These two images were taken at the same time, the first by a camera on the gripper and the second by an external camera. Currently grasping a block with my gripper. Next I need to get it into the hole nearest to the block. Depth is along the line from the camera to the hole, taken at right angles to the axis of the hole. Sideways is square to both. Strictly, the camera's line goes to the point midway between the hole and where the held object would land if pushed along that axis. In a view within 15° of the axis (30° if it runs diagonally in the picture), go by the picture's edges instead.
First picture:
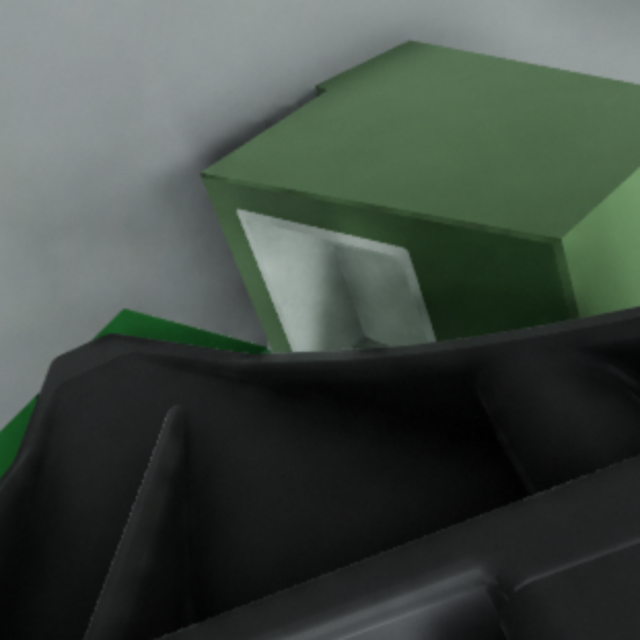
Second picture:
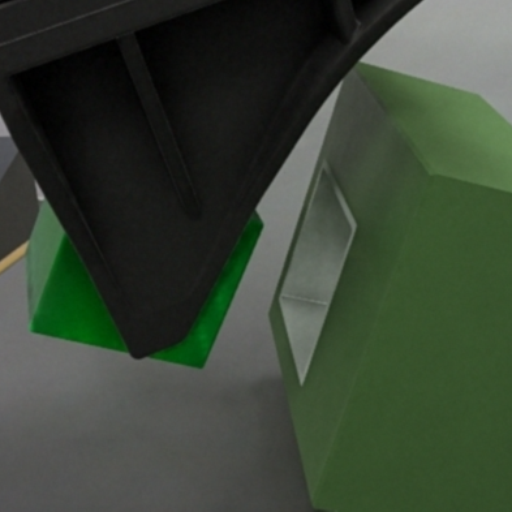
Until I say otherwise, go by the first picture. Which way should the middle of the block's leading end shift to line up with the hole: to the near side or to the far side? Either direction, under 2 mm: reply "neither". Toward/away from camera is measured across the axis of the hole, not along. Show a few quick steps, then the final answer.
The first picture: leading end at (242, 407), hole at (348, 330)
The second picture: leading end at (216, 260), hole at (313, 266)
Let g be the gap along the axis, d the offset away from the first picture's camera, and s the offset downward in the first picture
s ≈ -1.5 mm
In the first picture it looks 22.0 mm out along the axis: 0.88 g + 0.47 d = 22.0
In the second picture it looks 3.5 mm across the axis (down is positive): 0.96 d - 0.28 s = 3.5
Solving: g = 23.3 mm, d = 3.2 mm
Answer: Near side

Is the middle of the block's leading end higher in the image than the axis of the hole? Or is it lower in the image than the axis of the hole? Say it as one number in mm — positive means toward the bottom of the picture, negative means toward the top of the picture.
-1.5

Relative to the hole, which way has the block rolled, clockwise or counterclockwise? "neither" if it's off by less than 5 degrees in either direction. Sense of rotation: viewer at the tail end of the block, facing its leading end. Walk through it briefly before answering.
Across its leading end, its midline runs from (187, 322) to (290, 483)
Matched to the hole, that would run from (190, 323) to (288, 482)
So it's rolled about 2° counterclockwise
Answer: neither

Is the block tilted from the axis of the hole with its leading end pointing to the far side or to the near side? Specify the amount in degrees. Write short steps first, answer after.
Leading end at (242, 407)
10 mm back along its center line: (204, 452)
If it were straight, that would be at (197, 444)
The difference has a component of 0.2 px to the near side
At about 1.63 px/mm, that's 0.2 / 1.63 = 0.1 mm
Its tail end leans asin(0.1 / 10) = 1° that way, so its leading end points to the far side
Answer: Far side, 1 degree

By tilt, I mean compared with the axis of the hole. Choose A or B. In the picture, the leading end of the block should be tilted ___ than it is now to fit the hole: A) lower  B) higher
A
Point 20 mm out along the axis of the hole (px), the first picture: (267, 398)
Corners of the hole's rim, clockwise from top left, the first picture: (245, 219), (400, 257), (464, 457), (310, 383)
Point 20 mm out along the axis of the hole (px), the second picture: (233, 249)
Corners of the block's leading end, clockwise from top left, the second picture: (228, 161), (265, 224), (203, 370), (176, 291)
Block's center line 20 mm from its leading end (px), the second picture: (136, 239)
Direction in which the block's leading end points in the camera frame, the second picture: [0.87, 0.26, 0.43]
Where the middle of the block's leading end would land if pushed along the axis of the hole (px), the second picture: (309, 280)
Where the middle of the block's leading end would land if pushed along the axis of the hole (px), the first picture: (336, 329)
